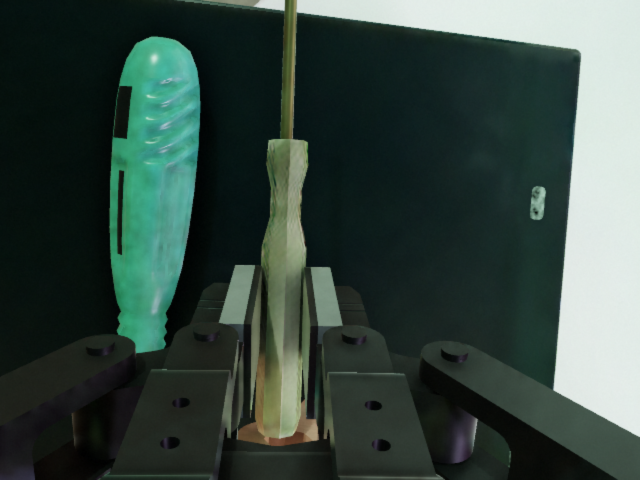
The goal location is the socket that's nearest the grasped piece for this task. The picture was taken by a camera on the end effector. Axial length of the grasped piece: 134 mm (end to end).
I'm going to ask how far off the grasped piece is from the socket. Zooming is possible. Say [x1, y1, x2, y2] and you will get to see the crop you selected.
[150, 240, 390, 480]
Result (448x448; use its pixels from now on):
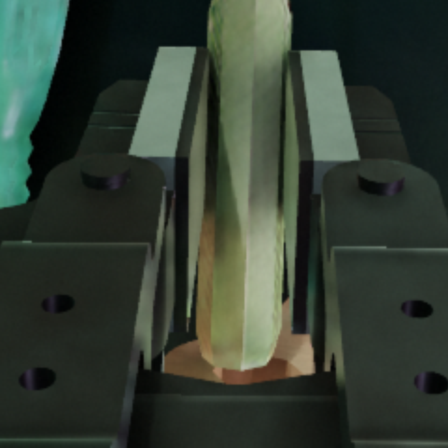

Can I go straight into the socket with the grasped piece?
No. Swing the grasped piece's tail end 4° to the right, pivoting on its leading end. Move the grasped piece 3.2 mm to the right. Then slide it straight in.

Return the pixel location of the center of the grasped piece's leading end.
(237, 356)

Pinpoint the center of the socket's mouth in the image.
(258, 373)

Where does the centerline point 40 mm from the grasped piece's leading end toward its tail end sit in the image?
(245, 73)

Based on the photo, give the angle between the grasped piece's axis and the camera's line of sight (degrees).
69°

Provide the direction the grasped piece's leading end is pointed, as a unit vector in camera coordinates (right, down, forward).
[-0.03, 1.00, 0.06]

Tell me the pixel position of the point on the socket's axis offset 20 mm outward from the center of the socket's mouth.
(274, 235)

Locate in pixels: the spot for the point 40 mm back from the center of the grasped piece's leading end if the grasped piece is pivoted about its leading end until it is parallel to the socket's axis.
(268, 76)

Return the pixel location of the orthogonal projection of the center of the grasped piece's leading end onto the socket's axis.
(260, 358)

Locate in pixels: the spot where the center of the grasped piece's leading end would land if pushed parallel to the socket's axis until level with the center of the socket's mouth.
(236, 370)
